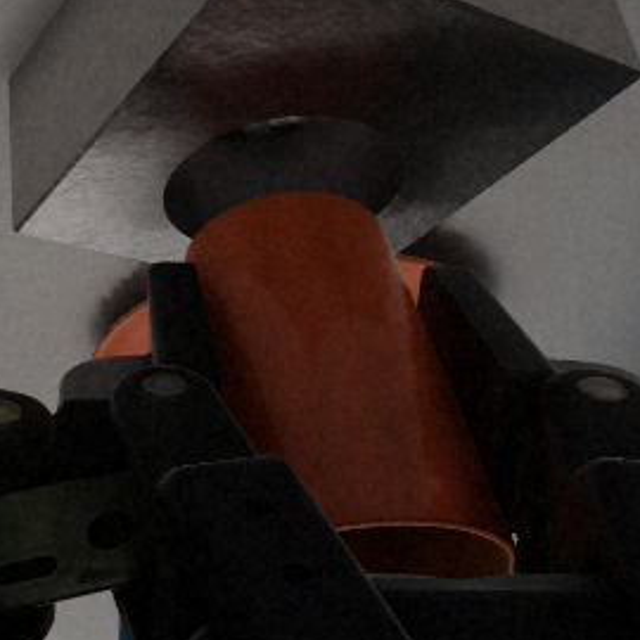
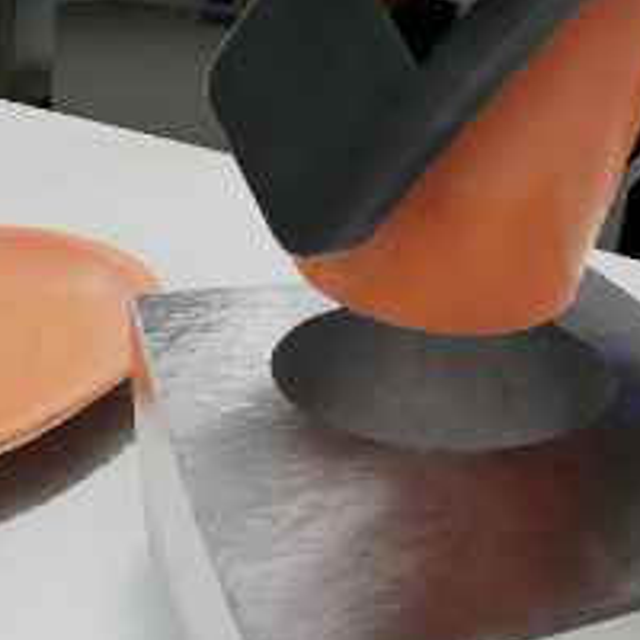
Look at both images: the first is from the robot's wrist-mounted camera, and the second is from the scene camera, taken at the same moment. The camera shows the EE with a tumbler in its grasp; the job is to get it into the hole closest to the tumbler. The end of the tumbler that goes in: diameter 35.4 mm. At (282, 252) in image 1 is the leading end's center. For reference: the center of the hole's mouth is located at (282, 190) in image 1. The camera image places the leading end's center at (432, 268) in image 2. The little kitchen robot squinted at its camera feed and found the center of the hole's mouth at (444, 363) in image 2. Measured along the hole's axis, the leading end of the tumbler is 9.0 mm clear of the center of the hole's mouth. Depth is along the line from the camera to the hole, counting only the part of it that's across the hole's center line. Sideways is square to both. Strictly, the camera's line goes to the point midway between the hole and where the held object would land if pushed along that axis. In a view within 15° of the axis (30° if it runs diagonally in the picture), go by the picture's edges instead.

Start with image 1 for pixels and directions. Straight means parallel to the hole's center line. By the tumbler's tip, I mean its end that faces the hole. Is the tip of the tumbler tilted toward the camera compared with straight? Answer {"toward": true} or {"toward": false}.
{"toward": false}
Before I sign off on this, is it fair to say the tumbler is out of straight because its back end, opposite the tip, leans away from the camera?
No
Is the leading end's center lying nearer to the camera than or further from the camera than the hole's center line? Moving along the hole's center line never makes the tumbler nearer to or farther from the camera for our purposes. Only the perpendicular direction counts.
Further
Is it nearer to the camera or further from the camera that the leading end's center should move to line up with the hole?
Nearer
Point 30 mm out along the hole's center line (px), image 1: (314, 367)
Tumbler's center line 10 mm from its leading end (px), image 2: (451, 175)
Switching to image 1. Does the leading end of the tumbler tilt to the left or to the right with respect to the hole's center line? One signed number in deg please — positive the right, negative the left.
-1
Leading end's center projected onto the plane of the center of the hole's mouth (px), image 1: (274, 203)
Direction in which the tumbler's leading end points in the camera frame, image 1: [-0.06, -0.79, 0.61]
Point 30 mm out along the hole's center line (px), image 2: (482, 69)
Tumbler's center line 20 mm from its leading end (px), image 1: (305, 365)
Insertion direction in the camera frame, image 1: [-0.06, -0.85, 0.53]
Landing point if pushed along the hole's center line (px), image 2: (424, 350)
